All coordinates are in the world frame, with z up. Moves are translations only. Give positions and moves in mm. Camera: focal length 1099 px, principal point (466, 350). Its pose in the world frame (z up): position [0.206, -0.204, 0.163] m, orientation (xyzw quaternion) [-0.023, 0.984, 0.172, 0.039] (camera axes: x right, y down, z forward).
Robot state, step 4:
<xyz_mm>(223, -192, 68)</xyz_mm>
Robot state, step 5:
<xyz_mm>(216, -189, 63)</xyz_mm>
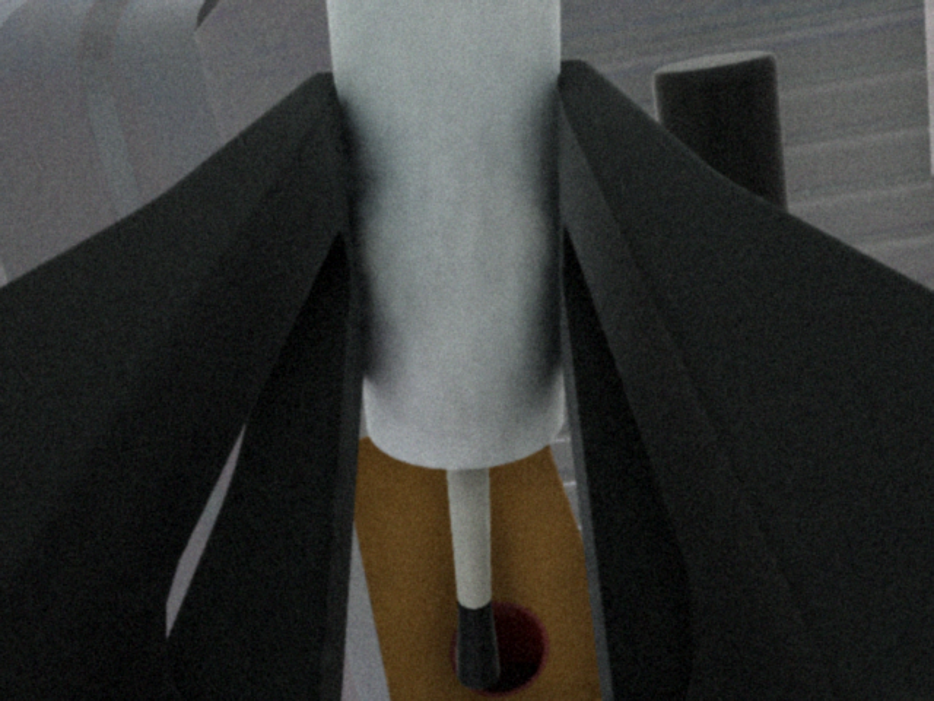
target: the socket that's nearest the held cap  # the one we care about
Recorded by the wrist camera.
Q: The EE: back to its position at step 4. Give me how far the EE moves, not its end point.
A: (7, -3, 5)
